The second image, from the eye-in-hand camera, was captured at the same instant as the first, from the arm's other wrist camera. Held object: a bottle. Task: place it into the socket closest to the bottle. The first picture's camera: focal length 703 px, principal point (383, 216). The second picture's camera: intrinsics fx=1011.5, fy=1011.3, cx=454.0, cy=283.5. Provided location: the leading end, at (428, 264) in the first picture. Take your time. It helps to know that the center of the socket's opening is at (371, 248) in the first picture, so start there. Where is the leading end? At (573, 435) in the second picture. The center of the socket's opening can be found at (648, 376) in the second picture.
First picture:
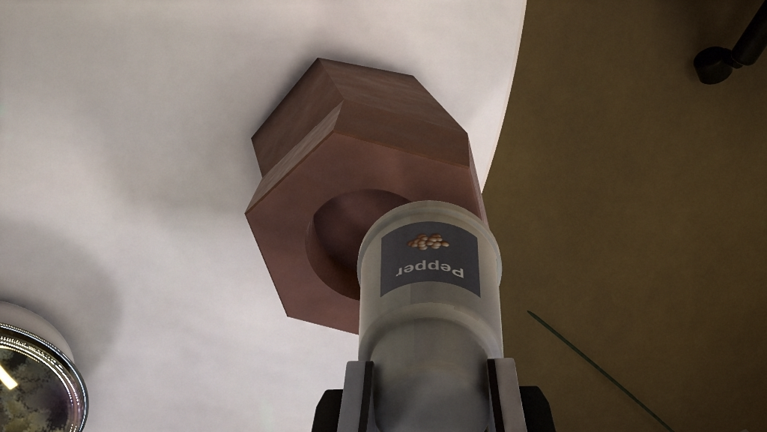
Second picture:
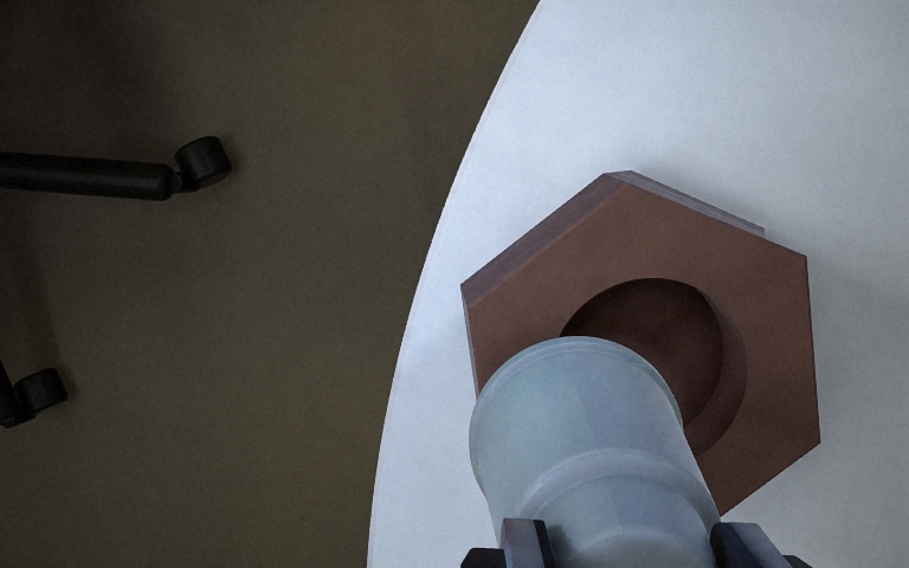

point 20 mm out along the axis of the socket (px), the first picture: (366, 280)
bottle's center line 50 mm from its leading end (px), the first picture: (430, 359)
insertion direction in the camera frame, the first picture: [0.08, -0.50, 0.86]
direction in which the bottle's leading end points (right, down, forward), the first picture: [0.05, -0.44, 0.90]
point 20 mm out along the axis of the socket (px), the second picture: (670, 401)
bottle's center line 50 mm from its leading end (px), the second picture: (612, 548)
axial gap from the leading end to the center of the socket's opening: 22.7 mm
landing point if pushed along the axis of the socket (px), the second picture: (557, 404)
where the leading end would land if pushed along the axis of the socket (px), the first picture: (430, 228)
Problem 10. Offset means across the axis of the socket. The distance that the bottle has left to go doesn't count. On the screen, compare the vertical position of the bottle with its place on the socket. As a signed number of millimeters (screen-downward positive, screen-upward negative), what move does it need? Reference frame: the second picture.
-6.6 mm
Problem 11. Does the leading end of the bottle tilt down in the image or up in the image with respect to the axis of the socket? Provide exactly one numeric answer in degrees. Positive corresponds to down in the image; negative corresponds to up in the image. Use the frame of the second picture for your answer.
-4
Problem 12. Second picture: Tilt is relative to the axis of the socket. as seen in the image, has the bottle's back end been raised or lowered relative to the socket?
it's been lowered.
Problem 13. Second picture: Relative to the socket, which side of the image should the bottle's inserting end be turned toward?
Left
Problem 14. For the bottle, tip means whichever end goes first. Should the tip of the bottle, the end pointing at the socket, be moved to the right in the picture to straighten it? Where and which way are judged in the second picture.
No
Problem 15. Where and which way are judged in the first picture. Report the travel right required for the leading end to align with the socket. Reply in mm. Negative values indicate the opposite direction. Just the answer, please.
-20.1
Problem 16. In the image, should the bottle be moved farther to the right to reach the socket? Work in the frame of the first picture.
No
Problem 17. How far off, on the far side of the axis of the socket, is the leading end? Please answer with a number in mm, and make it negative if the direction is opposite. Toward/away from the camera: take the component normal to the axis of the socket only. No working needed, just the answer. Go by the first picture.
-11.0
